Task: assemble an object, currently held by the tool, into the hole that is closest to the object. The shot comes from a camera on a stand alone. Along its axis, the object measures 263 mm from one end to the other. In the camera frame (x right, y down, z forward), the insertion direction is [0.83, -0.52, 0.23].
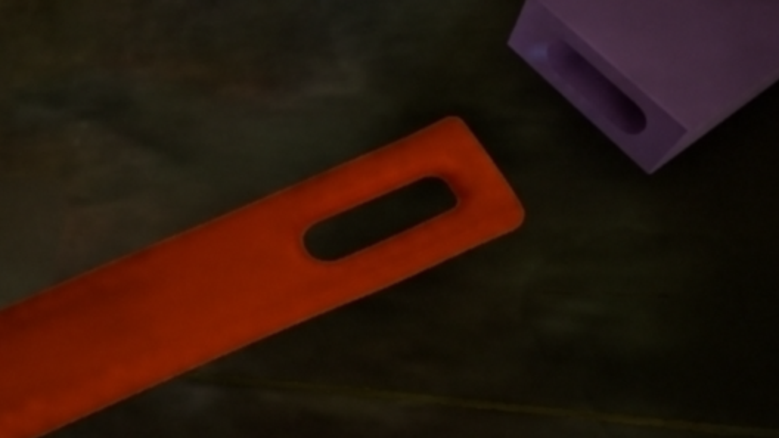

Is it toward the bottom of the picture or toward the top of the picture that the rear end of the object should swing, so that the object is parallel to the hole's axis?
Down
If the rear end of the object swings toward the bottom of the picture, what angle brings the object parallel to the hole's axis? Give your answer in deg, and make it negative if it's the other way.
10
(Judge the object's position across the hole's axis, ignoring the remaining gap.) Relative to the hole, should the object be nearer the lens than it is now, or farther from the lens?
Farther
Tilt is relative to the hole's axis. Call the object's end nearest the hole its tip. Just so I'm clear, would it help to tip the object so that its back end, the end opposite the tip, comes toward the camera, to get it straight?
Yes
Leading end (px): (492, 165)
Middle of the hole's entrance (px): (593, 86)
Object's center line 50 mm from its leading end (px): (203, 290)
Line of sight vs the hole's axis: 53°
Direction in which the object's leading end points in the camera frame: [0.92, -0.37, 0.14]
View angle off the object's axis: 65°
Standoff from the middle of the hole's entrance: 27.2 mm
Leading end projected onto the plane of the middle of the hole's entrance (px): (613, 82)
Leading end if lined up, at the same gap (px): (476, 167)
